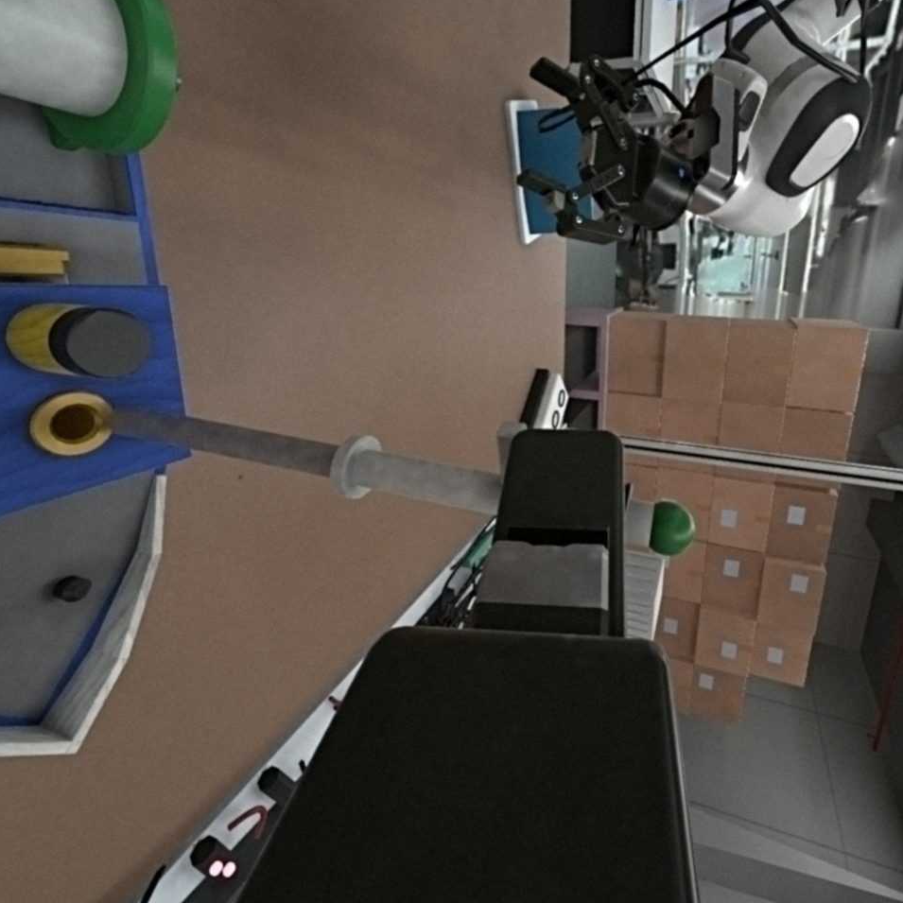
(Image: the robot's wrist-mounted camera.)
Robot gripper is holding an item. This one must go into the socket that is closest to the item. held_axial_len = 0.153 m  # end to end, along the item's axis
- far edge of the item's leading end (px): [133, 421]
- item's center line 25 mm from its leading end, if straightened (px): [185, 429]
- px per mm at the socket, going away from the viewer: 4.8

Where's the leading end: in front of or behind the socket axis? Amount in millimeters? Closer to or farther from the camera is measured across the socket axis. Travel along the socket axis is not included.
behind, 7.2 mm

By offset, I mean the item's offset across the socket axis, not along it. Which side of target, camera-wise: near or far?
Far.
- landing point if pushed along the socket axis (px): [113, 417]

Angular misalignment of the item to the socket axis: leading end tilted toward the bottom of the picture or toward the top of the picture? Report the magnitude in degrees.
up, 1.3 degrees
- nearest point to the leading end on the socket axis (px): [82, 425]

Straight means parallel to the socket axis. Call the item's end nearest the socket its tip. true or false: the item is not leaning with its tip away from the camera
true

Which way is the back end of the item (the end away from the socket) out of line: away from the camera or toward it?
Away from the camera

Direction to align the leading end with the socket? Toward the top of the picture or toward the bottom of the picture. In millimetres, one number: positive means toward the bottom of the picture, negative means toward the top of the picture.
3.2

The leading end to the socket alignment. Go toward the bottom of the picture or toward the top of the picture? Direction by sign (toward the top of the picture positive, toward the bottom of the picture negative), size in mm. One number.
-3.2
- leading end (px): [119, 418]
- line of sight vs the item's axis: 35.9 degrees
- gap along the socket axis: 2.3 mm
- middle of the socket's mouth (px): [76, 423]
